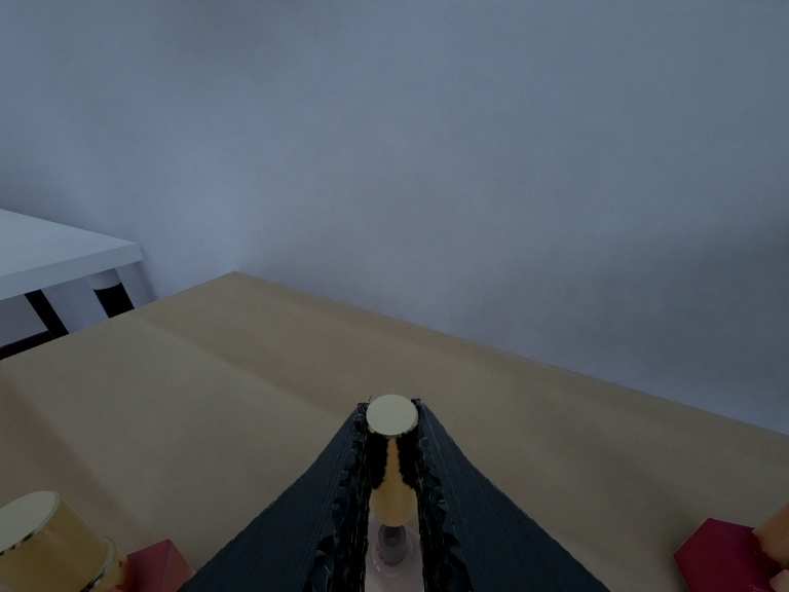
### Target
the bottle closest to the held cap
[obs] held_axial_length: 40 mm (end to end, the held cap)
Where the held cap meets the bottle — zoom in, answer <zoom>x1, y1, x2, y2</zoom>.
<zoom>280, 410, 460, 590</zoom>
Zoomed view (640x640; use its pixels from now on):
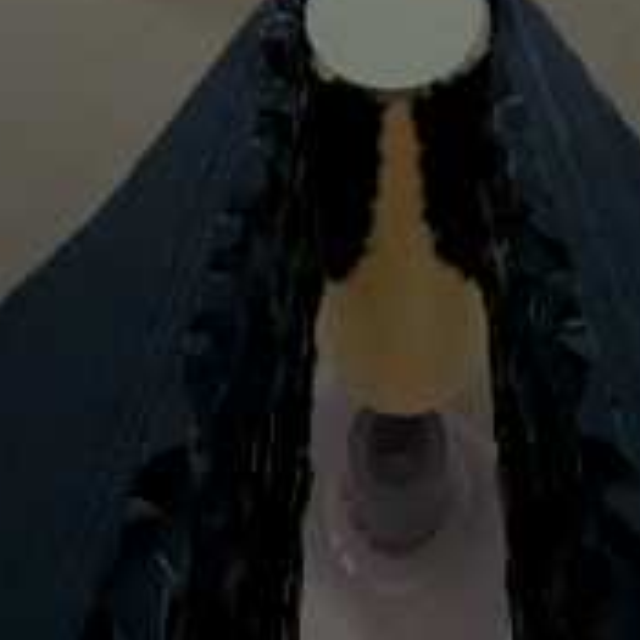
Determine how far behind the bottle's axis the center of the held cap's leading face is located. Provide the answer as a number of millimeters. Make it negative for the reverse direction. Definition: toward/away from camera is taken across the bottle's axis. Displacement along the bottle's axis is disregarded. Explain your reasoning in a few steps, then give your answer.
Leading end at (405, 313), bottle at (397, 446)
Gap along the axis ≈ 18.2 mm
Pushed straight on, it lands at (406, 414)
Its miss has a component of 32.2 px away from the viewer
Scale that way ≈ 11.98 px/mm
Offset = 32.2 / 11.98 = 2.7 mm
=> 2.7
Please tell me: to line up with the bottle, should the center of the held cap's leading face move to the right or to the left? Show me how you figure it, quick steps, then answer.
Leading end at (405, 313), bottle at (397, 446)
Gap along the axis ≈ 18.2 mm
Pushed straight on, it lands at (406, 414)
Its miss has a component of 9.4 px to the right
Scale that way ≈ 10.12 px/mm
Offset = 9.4 / 10.12 = 0.9 mm
=> left
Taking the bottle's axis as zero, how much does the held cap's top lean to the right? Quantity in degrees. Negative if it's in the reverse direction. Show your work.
Leading end at (405, 313)
30 mm back along its center line: (396, 96)
If it were straight, that would be at (403, 99)
The difference has a component of 6.3 px to the left
At about 12.79 px/mm, that's 6.3 / 12.79 = 0.5 mm
Its top leans asin(0.5 / 30) = 1° that way, so its leading end points to the right
=> -1
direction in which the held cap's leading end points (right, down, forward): [0.02, 0.89, 0.46]
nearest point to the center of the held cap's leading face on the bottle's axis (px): (395, 345)
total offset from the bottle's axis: 2.8 mm
